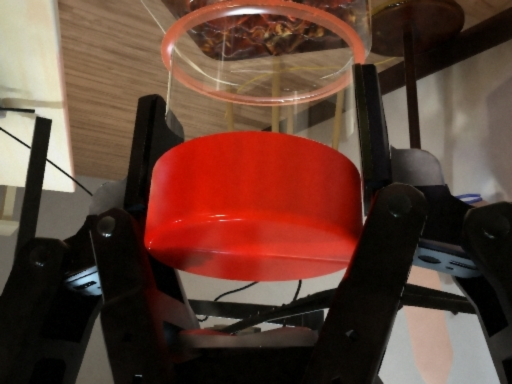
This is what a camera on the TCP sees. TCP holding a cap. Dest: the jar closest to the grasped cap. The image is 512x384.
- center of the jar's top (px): [262, 67]
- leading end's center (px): [256, 186]
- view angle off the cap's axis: 64 deg
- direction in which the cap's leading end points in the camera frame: [0.03, -0.91, 0.42]
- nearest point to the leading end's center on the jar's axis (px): [258, 182]
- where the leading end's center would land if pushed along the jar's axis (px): [260, 75]
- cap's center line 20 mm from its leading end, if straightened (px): [253, 259]

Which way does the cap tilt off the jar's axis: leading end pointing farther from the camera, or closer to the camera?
farther

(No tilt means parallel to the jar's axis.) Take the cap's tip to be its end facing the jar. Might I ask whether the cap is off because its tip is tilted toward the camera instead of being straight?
No

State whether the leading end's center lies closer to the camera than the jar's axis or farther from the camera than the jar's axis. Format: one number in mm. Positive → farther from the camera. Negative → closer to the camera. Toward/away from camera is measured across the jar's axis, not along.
4.9

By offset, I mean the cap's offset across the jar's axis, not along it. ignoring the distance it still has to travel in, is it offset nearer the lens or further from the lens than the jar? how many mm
further from the lens, 4.9 mm
